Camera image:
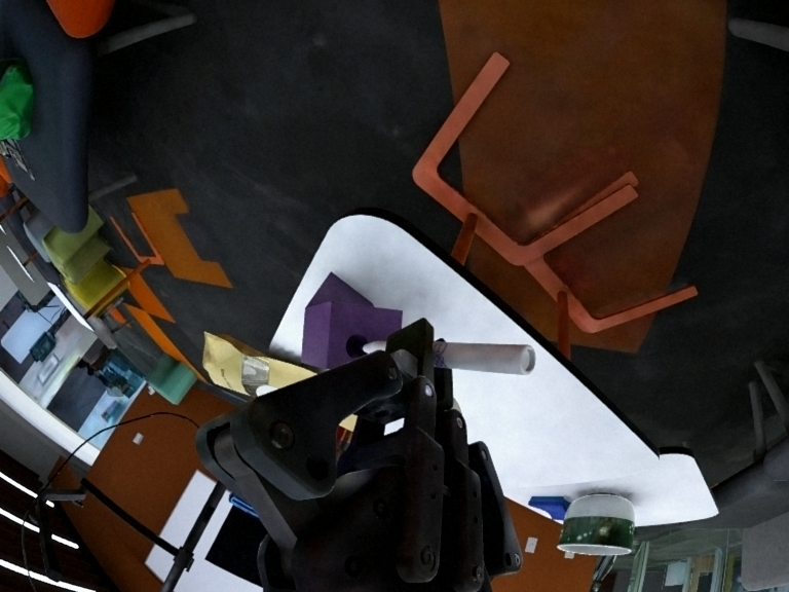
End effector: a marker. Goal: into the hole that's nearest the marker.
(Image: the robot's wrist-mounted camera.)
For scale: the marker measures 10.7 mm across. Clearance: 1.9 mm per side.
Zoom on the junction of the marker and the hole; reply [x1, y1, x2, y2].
[320, 310, 430, 420]
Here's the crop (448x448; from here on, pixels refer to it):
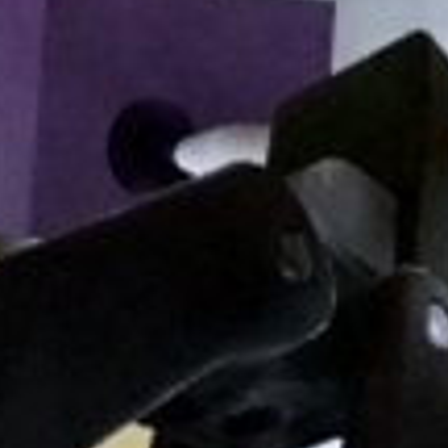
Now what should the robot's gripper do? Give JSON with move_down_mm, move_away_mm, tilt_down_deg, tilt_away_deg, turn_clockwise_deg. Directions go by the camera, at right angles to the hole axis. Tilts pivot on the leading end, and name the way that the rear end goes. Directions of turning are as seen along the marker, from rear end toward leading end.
{"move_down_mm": -0.3, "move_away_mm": 0.1, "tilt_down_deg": -1, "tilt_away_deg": -6, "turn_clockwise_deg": 0}
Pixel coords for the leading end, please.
(161, 151)
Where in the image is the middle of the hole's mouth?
(153, 148)
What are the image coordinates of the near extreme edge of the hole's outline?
(106, 145)
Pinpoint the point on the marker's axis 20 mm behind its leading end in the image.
(241, 158)
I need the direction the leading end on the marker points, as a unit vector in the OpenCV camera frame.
[-0.59, 0.07, 0.80]
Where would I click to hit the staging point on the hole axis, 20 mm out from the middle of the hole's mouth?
(217, 152)
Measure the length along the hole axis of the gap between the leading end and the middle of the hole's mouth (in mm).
3 mm
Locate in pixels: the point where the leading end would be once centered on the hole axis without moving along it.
(162, 149)
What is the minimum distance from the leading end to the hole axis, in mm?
0 mm
